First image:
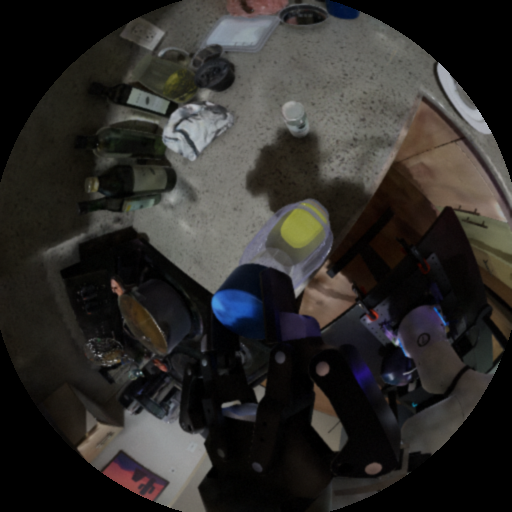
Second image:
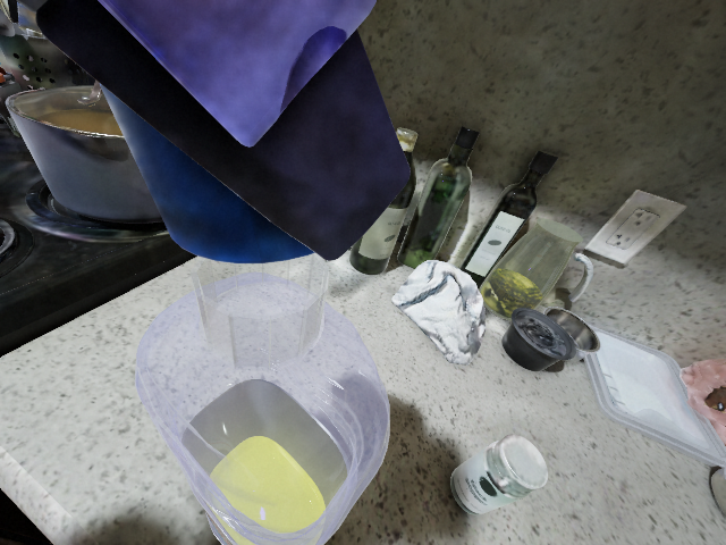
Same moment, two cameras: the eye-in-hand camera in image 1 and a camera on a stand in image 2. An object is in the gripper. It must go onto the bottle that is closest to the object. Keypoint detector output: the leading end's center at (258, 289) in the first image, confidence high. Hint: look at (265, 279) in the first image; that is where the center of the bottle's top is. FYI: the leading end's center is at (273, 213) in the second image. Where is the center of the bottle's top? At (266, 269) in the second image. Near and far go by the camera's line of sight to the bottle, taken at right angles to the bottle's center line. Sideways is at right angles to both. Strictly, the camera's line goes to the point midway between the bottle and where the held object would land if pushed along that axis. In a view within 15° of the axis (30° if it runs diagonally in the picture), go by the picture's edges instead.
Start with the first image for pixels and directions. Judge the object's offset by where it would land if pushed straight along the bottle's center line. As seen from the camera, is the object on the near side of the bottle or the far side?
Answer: near
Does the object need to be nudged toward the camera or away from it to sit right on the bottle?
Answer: Away from it
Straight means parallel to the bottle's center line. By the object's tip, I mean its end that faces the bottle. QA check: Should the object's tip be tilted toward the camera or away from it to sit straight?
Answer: The tip should be tilted 10° away from the camera.
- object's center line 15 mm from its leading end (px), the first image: (250, 304)
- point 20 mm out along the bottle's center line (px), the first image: (256, 292)
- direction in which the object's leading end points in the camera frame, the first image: [0.35, -0.49, 0.80]
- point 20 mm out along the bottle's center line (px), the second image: (266, 205)
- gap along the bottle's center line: 19 mm
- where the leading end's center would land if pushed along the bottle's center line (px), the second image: (272, 274)
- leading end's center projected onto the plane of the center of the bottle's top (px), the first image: (267, 277)
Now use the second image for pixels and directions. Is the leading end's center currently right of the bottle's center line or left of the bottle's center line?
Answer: right
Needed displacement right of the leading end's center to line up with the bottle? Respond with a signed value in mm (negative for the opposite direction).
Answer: -2
